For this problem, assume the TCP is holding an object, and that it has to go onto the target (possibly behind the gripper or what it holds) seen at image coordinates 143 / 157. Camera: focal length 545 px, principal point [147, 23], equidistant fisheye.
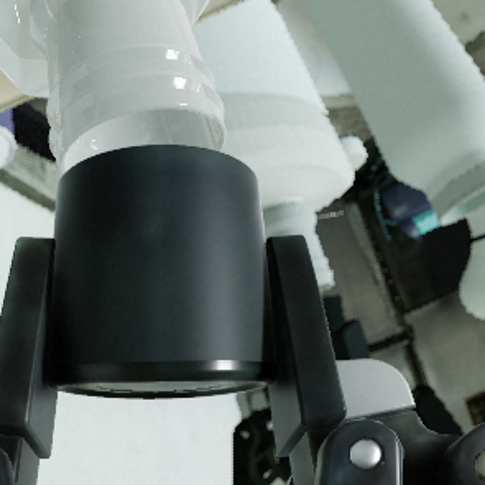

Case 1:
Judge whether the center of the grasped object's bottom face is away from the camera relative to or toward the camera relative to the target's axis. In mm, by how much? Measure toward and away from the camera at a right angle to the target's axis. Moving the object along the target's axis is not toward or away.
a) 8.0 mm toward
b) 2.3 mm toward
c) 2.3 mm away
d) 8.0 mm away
d

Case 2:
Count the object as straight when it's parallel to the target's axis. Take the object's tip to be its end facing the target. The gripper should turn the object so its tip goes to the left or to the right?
So the tip goes to the left.

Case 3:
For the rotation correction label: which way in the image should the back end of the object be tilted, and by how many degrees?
Right, 11°

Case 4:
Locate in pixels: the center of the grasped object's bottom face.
[157, 193]

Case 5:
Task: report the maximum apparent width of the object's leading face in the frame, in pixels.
201 px

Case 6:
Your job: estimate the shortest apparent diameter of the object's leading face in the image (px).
87 px

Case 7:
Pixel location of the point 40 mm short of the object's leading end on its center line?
[161, 387]

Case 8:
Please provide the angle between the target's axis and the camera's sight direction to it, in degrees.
61°

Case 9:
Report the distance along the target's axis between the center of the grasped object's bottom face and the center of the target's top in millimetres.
4.8 mm

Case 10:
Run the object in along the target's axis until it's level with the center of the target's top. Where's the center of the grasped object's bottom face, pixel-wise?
[153, 173]

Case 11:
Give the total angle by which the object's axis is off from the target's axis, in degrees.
11°
